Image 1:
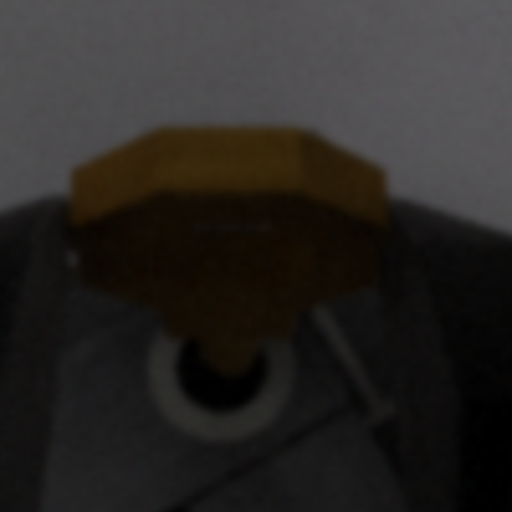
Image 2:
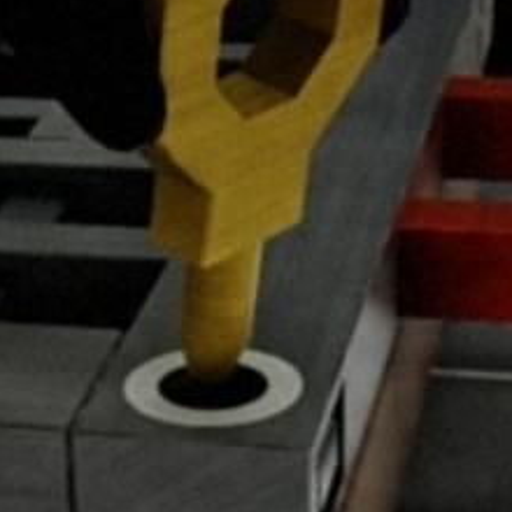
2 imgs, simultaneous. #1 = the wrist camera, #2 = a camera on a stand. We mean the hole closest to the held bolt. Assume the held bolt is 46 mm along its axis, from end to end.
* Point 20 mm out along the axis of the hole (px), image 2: x=208, y=161
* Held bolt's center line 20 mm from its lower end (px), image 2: x=233, y=159
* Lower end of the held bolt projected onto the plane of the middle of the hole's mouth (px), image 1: x=229, y=362
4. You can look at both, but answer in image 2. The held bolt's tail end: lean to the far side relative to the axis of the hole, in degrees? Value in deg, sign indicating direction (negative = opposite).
-7
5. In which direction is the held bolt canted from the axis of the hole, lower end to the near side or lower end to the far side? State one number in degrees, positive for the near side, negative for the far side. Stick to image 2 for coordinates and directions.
-7
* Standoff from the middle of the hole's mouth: 2 mm
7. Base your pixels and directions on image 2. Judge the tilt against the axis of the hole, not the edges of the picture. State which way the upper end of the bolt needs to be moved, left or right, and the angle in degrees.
Left, 6 degrees
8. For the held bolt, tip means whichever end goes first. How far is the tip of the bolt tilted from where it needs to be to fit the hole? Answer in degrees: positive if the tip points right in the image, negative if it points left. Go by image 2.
-6°
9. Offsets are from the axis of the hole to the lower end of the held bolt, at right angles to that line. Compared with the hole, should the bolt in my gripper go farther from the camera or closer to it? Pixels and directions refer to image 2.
It should go farther from the camera.
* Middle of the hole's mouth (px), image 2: x=212, y=385
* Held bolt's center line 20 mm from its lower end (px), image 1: x=229, y=284
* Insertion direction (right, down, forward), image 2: [0.06, 0.88, 0.48]
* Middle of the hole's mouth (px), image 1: x=221, y=366
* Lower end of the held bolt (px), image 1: x=229, y=360
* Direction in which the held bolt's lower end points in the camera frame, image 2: [-0.05, 0.81, 0.59]
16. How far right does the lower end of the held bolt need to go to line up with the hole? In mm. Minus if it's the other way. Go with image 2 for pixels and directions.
0
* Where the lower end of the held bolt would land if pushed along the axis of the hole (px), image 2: x=209, y=390
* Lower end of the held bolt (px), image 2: x=209, y=373
